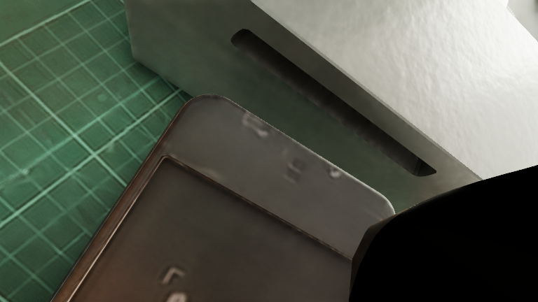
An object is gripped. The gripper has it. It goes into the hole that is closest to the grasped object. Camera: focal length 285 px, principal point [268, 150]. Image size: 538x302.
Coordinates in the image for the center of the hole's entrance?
[342, 112]
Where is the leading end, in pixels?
[307, 147]
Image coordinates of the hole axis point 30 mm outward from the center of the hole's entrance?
[297, 209]
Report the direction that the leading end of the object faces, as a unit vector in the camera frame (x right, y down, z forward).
[0.45, -0.84, 0.30]
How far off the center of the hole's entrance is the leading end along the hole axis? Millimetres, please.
12.6 mm
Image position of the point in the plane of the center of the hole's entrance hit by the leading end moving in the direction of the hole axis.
[324, 111]
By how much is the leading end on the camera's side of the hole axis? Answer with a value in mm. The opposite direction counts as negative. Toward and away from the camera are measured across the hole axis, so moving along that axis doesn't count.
-3.3
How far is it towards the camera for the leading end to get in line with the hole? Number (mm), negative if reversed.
3.3
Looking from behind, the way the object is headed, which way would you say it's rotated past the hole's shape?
Counterclockwise.
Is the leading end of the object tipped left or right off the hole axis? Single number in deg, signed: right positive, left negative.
0
